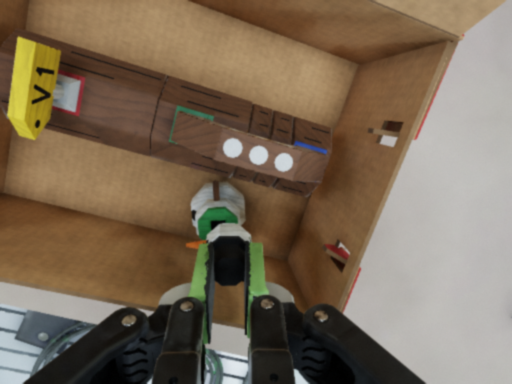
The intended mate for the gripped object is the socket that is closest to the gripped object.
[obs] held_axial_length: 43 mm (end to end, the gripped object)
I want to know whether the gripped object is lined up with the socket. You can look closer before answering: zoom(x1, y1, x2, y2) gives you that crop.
zoom(170, 190, 270, 290)
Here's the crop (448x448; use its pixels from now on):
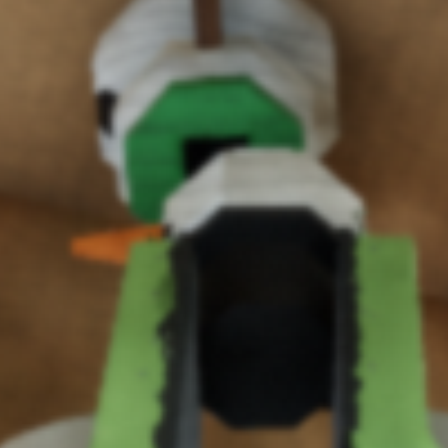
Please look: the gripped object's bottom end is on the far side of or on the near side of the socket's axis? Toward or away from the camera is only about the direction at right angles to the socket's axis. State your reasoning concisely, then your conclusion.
Leading end at (262, 164), socket at (216, 170)
Gap along the axis ≈ 6.5 mm
Pushed straight in, it lands at (261, 147)
Its miss has a component of 21.7 px to the near side
Scale that way ≈ 6.71 px/mm
Offset = 21.7 / 6.71 = 3.2 mm
Answer: Near side
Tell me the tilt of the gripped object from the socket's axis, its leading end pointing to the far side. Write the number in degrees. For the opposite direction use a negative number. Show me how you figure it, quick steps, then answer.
If it were straight, the gripped object would be seen about 21° from end-on
It's seen about 31° from end-on
Its rear end leans 31 - 21 = 10° to the far side, so its leading end points to the near side
Answer: -10
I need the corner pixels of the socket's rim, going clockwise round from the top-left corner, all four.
(176, 139), (250, 133), (256, 201), (182, 208)
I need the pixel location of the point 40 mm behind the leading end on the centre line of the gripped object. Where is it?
(264, 351)
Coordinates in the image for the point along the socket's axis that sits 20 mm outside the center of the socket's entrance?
(215, 229)
